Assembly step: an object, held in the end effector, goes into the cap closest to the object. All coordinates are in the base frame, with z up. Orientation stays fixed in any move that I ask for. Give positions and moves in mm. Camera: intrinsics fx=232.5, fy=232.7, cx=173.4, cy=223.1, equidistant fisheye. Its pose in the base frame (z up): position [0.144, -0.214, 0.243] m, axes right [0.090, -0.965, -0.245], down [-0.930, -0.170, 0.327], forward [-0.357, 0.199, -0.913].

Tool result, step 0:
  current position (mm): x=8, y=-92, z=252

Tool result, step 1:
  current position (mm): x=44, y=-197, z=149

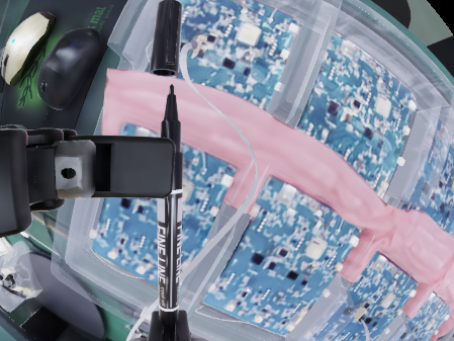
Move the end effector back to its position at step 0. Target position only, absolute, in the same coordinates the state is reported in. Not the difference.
x=8, y=-92, z=252

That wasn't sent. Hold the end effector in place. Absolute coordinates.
x=44, y=-197, z=149
